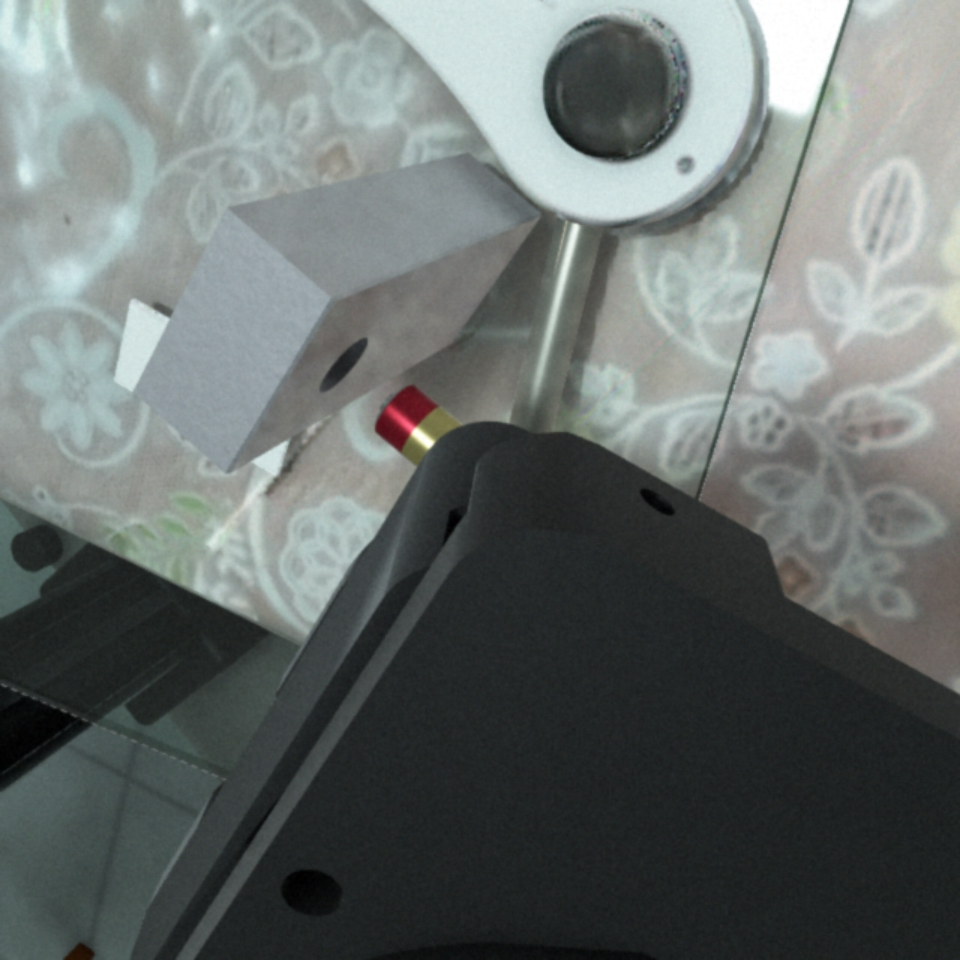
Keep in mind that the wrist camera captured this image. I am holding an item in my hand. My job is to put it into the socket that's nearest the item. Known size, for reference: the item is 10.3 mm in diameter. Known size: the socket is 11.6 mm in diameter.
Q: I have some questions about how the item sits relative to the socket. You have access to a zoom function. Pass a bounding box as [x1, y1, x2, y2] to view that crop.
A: [270, 310, 450, 490]
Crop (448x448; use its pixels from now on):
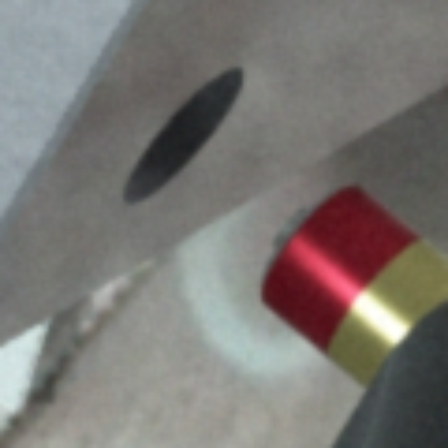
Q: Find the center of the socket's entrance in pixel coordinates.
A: (184, 136)
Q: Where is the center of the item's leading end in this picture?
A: (290, 227)
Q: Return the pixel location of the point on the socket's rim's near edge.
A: (167, 122)
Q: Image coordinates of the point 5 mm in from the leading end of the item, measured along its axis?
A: (346, 273)
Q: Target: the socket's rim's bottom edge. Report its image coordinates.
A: (125, 203)
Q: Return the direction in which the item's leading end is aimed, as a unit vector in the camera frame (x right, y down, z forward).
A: [-0.76, -0.63, 0.14]
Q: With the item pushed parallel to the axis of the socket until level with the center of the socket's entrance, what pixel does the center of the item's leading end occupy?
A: (199, 147)
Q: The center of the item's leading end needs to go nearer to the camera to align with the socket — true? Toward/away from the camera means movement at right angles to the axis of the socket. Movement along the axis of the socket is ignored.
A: Yes
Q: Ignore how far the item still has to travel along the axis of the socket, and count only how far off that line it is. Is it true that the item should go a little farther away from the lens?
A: No
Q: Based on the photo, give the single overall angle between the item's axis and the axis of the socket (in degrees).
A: 4
